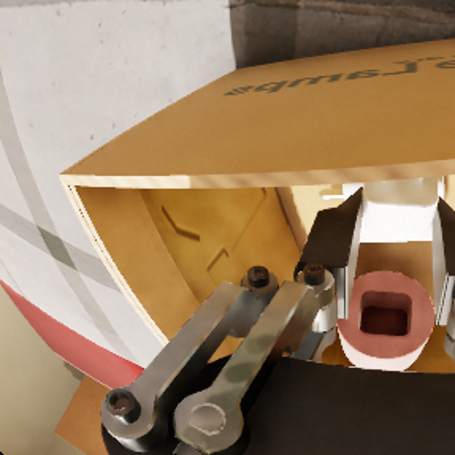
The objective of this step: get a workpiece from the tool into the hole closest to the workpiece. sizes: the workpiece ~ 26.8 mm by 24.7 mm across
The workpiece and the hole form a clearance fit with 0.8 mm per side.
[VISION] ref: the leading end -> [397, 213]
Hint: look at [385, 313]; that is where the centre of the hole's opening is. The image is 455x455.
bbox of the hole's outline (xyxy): [356, 289, 412, 336]
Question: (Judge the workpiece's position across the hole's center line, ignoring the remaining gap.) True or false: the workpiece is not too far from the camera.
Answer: False
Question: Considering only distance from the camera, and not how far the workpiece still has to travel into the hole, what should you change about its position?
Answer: Move it closer to the camera
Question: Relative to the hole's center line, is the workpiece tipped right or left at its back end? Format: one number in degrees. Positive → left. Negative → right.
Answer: 1
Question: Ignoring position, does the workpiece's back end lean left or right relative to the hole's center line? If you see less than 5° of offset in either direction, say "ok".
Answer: ok
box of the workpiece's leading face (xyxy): [365, 187, 428, 240]
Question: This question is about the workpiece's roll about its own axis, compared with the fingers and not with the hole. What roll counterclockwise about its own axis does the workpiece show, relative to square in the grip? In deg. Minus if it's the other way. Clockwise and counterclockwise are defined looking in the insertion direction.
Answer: 1
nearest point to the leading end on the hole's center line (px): [393, 253]
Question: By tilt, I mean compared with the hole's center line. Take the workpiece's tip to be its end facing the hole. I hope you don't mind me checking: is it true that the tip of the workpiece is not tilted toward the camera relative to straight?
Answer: Yes
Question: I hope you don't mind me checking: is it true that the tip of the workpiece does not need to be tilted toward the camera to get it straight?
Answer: No
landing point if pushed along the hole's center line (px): [389, 282]
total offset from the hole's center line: 19.7 mm
